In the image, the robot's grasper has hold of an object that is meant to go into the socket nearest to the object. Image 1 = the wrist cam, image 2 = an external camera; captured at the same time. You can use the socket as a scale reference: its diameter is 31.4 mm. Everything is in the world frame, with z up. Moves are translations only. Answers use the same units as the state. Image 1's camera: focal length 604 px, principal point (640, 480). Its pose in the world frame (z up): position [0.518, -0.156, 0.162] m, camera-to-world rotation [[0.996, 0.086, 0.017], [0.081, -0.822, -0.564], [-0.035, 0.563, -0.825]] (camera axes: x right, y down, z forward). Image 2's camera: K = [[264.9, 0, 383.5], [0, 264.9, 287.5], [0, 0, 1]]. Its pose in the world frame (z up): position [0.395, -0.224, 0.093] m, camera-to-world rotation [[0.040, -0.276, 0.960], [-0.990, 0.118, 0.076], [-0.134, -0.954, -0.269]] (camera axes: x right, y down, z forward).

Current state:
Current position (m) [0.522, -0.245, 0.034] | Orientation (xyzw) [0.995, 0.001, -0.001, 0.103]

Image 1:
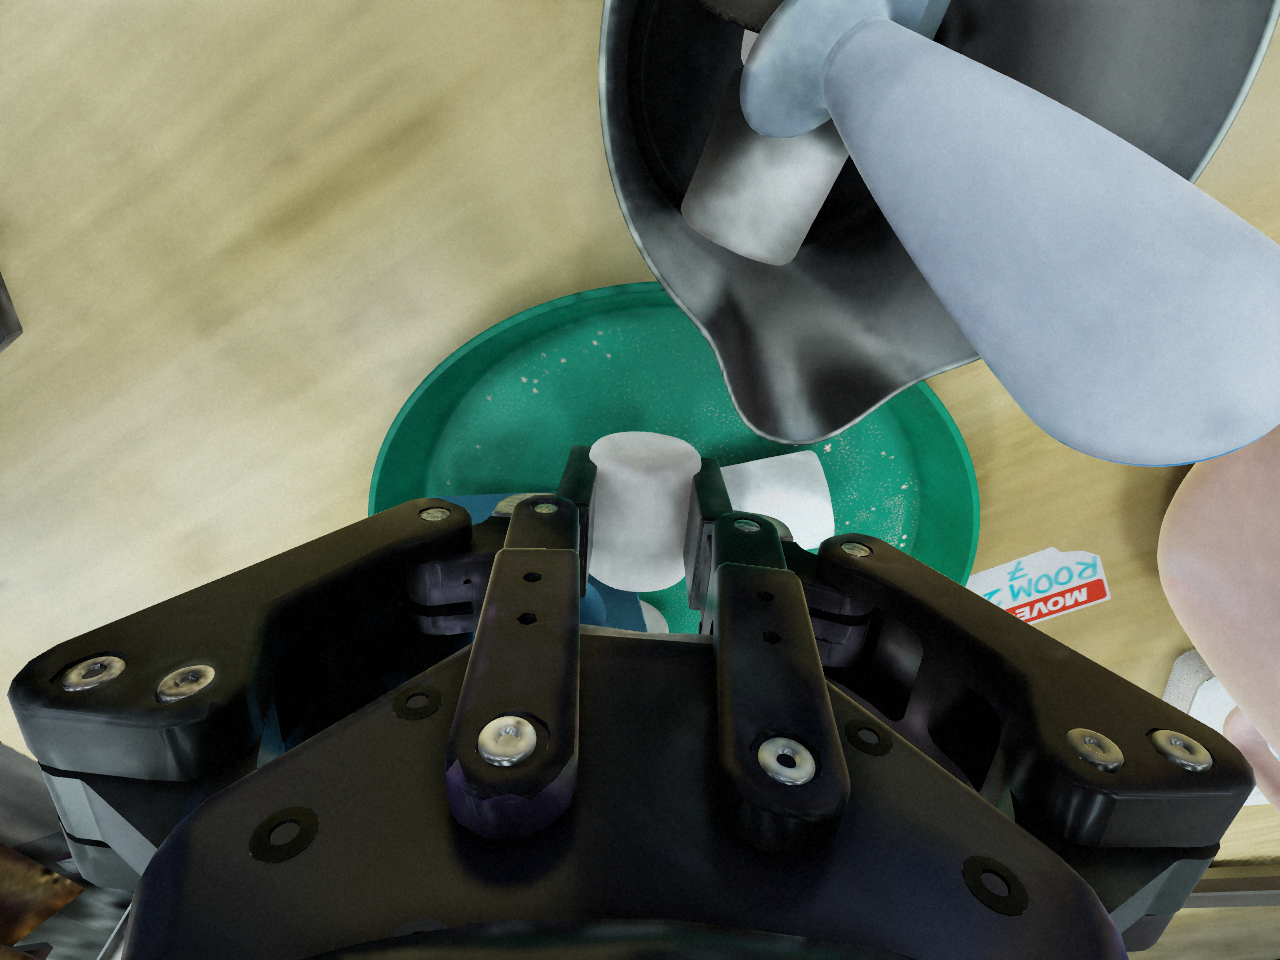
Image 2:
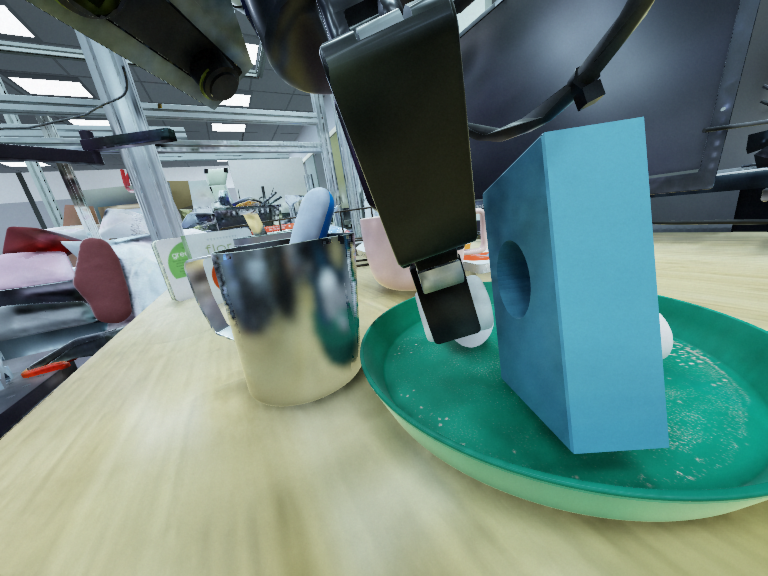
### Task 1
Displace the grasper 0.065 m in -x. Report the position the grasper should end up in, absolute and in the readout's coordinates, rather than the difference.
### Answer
[0.457, -0.245, 0.034]
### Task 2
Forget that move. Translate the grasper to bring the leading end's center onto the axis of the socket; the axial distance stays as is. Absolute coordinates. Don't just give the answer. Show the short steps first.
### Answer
Now at [0.522, -0.245, 0.034]
Move by [-0.022, 0.000, 0.016]
x: 0.522 - 0.022 = 0.500
y: -0.245 + 0.000 = -0.245
z: 0.034 + 0.016 = 0.050
Answer: [0.500, -0.245, 0.050]
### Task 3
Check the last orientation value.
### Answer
[0.995, 0.001, -0.001, 0.103]
